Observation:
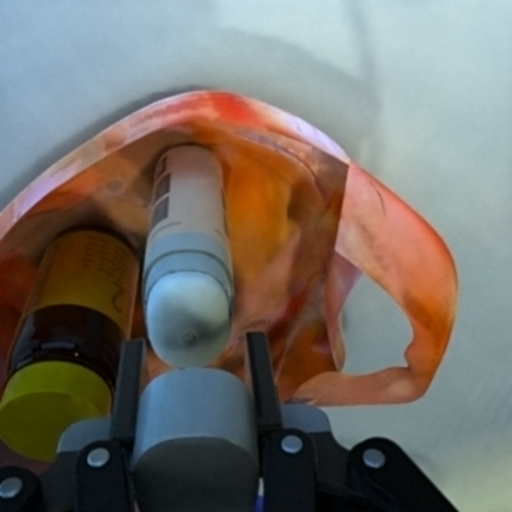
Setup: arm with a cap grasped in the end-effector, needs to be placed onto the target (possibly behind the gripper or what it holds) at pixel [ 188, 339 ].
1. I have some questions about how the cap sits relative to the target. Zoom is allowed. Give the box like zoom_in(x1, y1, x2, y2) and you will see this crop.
zoom_in(100, 240, 340, 480)
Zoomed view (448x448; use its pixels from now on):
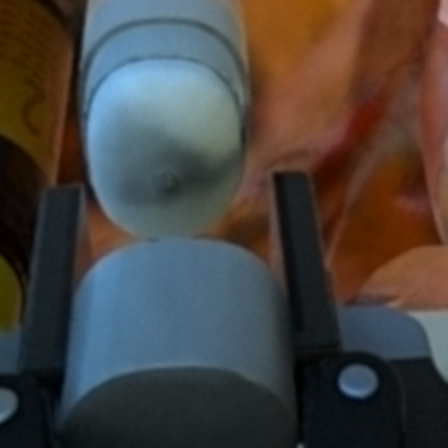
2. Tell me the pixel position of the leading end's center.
x=182, y=341
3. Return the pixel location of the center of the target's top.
x=164, y=185
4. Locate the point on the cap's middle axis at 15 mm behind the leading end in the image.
x=180, y=431
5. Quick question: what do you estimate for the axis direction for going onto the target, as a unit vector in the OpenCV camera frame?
[-0.08, -0.57, 0.82]
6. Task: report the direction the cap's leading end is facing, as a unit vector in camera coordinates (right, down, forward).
[-0.07, -0.58, 0.81]
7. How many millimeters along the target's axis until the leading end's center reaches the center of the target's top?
31.9 mm
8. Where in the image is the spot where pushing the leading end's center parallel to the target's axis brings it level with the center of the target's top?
x=181, y=192
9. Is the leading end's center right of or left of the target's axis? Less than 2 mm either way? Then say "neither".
Right
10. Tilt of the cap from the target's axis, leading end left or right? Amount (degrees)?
Right, 1°
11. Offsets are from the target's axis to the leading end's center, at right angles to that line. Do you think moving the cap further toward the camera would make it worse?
No
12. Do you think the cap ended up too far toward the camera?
No
